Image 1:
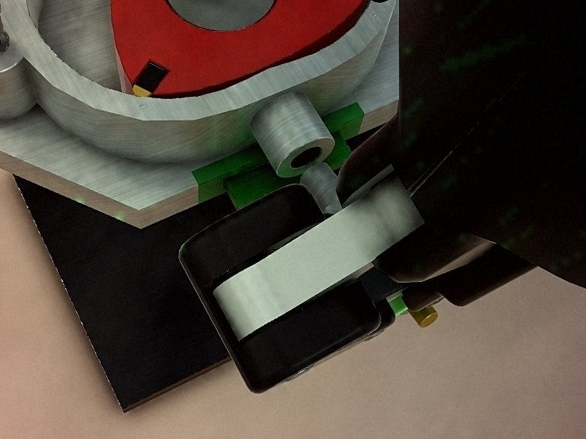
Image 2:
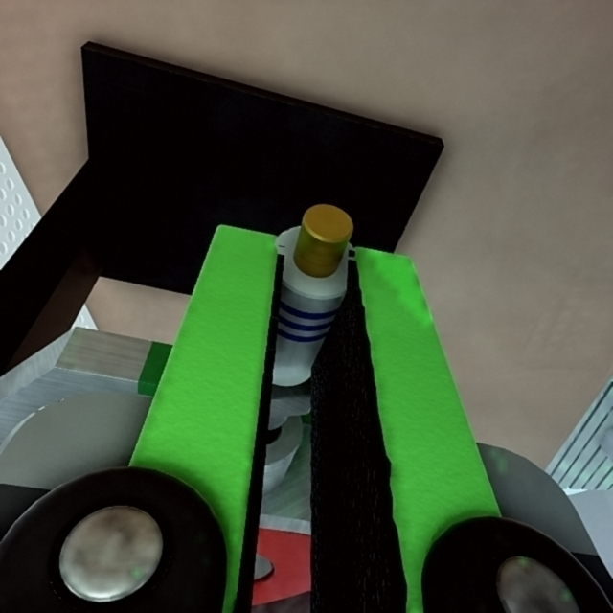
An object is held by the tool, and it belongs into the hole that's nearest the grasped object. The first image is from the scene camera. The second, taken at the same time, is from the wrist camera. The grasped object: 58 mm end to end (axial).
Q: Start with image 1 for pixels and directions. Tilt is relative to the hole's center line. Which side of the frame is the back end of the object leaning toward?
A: Right

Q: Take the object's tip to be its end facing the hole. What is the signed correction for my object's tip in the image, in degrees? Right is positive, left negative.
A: 7°

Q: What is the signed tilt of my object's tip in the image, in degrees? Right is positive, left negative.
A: -7°

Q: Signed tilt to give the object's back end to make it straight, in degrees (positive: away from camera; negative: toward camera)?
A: +11°
